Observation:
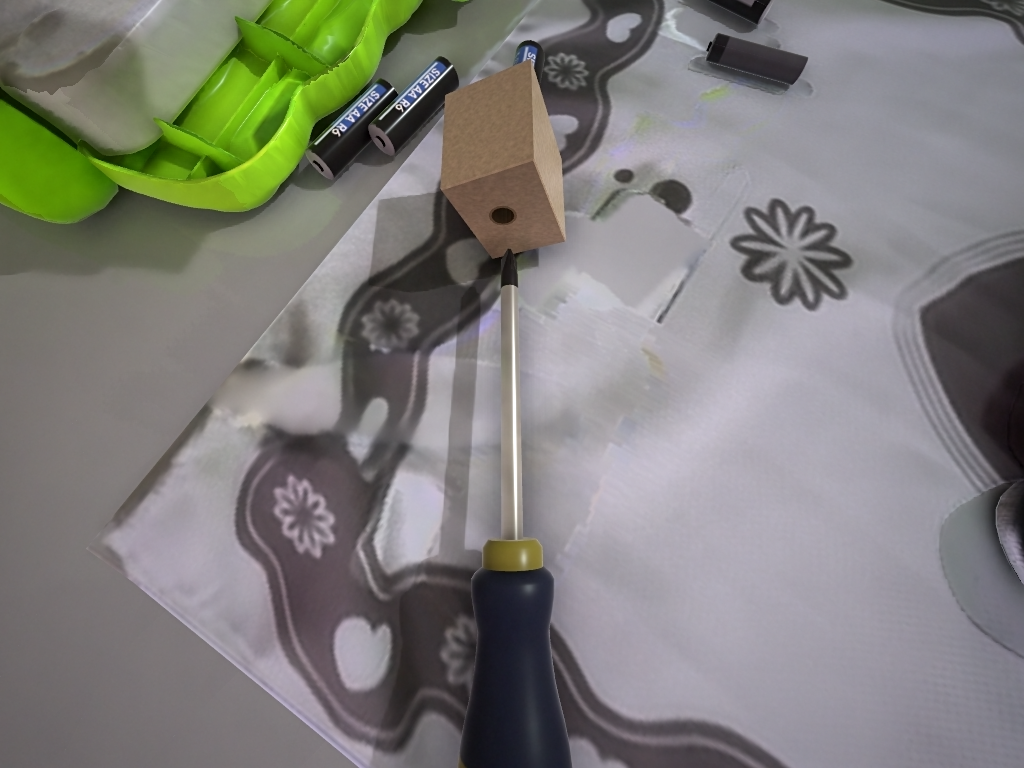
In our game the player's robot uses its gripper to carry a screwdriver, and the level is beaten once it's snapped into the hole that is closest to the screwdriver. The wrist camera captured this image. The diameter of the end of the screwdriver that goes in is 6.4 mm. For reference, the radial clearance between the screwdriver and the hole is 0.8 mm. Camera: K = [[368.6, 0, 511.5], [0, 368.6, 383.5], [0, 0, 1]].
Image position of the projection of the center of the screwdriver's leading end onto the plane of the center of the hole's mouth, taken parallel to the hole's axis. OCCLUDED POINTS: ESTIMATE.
(508, 232)
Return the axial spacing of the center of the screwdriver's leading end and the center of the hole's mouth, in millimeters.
7.4
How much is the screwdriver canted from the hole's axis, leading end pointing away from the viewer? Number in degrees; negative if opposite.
3.2
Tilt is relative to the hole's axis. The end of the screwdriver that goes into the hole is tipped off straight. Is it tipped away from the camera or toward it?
away
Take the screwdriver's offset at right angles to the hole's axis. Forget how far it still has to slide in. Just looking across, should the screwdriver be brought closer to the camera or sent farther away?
closer
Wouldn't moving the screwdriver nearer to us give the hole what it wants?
Yes
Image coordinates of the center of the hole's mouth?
(502, 215)
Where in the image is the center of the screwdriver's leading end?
(509, 249)
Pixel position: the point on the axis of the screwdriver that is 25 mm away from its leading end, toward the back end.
(509, 309)
